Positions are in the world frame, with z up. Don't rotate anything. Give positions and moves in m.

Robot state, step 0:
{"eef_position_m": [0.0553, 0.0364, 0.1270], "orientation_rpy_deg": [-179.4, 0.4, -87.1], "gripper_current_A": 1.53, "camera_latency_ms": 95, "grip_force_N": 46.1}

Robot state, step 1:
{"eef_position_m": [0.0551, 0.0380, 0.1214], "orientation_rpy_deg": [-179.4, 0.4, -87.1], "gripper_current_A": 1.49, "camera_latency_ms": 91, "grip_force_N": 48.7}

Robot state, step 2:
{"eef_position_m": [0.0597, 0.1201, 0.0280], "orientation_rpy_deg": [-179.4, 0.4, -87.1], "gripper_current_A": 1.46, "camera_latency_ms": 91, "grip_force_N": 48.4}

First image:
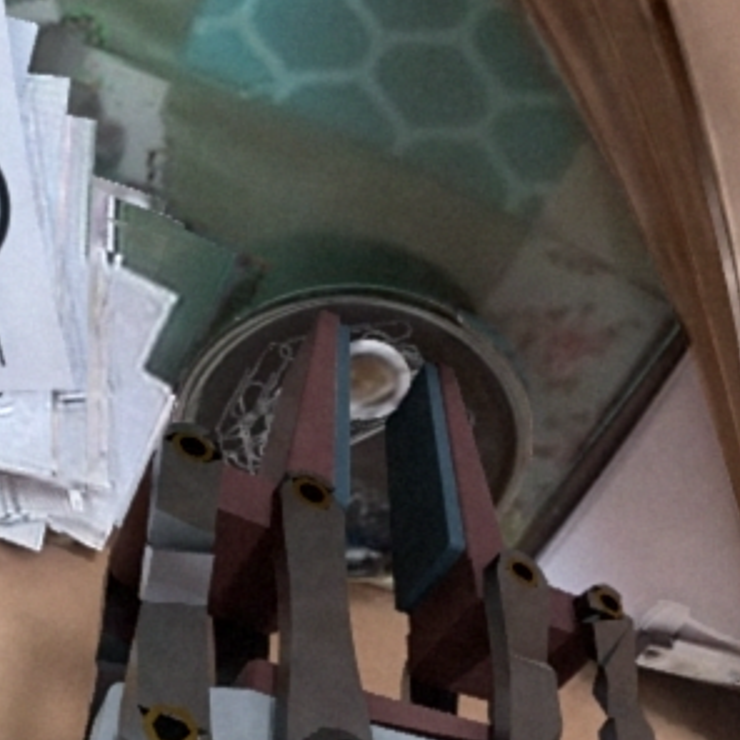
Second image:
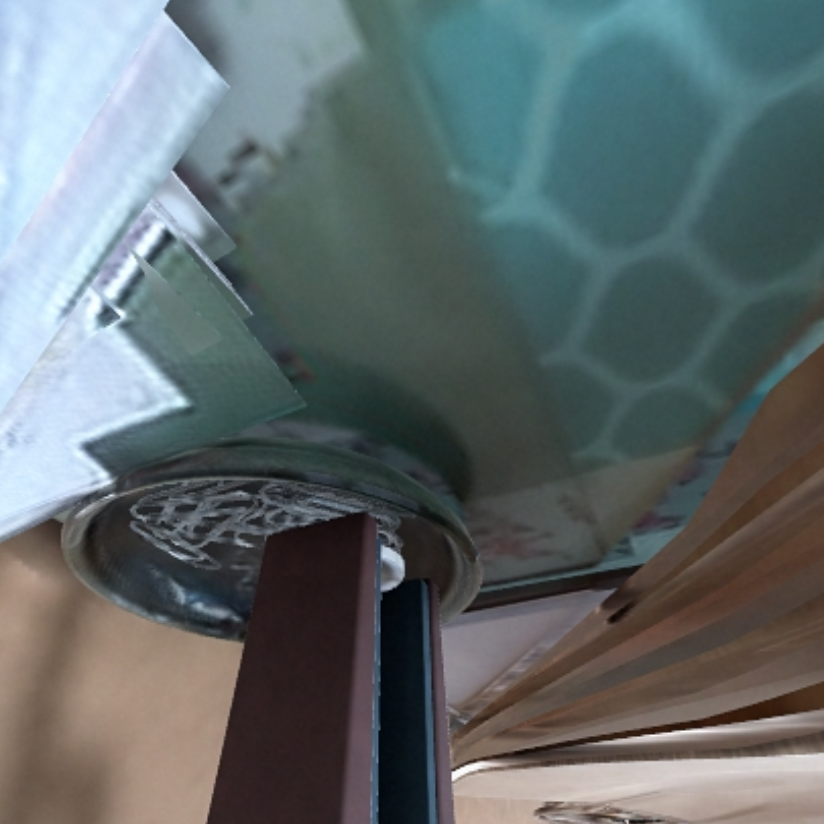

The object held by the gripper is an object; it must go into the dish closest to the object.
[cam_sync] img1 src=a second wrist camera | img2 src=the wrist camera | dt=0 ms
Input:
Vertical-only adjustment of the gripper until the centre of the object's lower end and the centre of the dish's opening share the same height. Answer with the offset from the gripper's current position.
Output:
[0.0000, 0.0000, -0.0032]

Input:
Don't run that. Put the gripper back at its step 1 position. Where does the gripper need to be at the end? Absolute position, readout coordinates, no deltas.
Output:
[0.0551, 0.0380, 0.1214]

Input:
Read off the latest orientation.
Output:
[-179.4, 0.4, -87.1]
